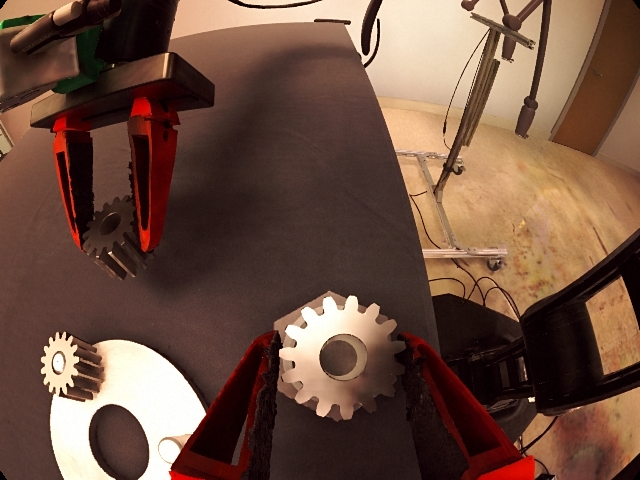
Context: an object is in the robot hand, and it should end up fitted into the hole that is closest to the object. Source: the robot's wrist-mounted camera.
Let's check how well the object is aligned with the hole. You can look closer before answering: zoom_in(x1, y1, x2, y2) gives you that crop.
zoom_in(200, 270, 410, 480)
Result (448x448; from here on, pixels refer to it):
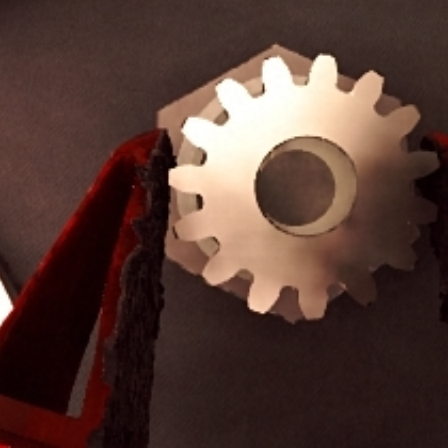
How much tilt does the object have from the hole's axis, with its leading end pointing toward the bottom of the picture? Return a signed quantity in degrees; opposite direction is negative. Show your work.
Leading end at [296, 188]
20 mm back along its center line: [304, 186]
If it were straight, that would be at [306, 166]
The difference has a component of 20.4 px toward the bottom of the picture
At about 6.01 px/mm, that's 20.4 / 6.01 = 3.4 mm
Its upper end leans asin(3.4 / 20) = 10° that way, so its leading end points toward the top of the picture
So: -10
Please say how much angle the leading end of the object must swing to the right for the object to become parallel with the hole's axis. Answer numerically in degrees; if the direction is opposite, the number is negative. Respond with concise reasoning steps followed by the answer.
Leading end at [296, 188]
20 mm back along its center line: [304, 186]
If it were straight, that would be at [306, 166]
The difference has a component of 2.6 px to the left
At about 6.28 px/mm, that's 2.6 / 6.28 = 0.4 mm
Its upper end leans asin(0.4 / 20) = 1° that way, so its leading end points to the right
So: -1
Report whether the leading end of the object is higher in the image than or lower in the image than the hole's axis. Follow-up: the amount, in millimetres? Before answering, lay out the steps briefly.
Leading end at [296, 188], hole at [285, 176]
Gap along the axis ≈ 20.0 mm
Pushed straight in, it lands at [288, 203]
Its miss has a component of 27.1 px toward the bottom of the picture
Scale that way ≈ 4.25 px/mm
Offset = 27.1 / 4.25 = 6.4 mm
So: lower, 6.4 mm
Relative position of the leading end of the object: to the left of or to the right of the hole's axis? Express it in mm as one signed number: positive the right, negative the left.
0.6
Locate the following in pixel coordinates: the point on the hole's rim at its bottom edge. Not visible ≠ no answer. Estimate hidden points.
[287, 270]
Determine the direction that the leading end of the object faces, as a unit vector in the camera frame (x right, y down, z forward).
[0.00, 0.43, 0.90]
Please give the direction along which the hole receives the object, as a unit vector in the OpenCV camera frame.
[-0.02, 0.58, 0.82]
